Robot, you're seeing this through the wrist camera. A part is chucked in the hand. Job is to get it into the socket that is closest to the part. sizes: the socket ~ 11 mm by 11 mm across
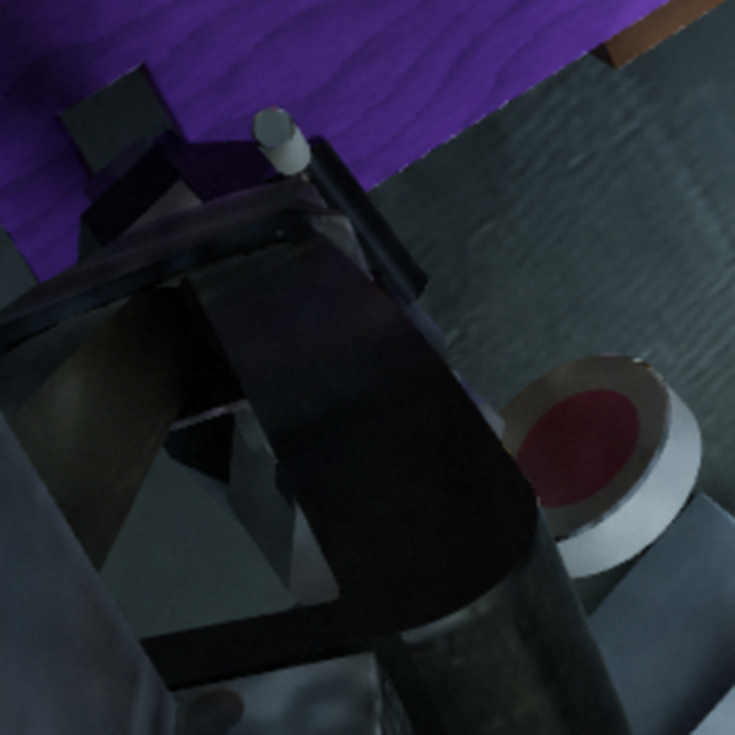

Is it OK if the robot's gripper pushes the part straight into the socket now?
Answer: Not yet. Roll the part 13° clockwise, as seen from its rear end. Shift the part 0.5 cm up in the image. Then guide it straight in.
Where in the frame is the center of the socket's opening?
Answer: (124, 130)
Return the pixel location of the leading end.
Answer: (130, 178)
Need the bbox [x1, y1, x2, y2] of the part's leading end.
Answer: [83, 132, 176, 224]
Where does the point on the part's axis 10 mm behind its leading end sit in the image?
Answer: (155, 209)
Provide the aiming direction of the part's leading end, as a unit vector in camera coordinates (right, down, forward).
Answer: [-0.27, -0.35, 0.90]
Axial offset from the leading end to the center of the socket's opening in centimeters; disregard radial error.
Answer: 0.2 cm
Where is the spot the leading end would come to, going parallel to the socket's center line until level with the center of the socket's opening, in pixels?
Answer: (125, 173)
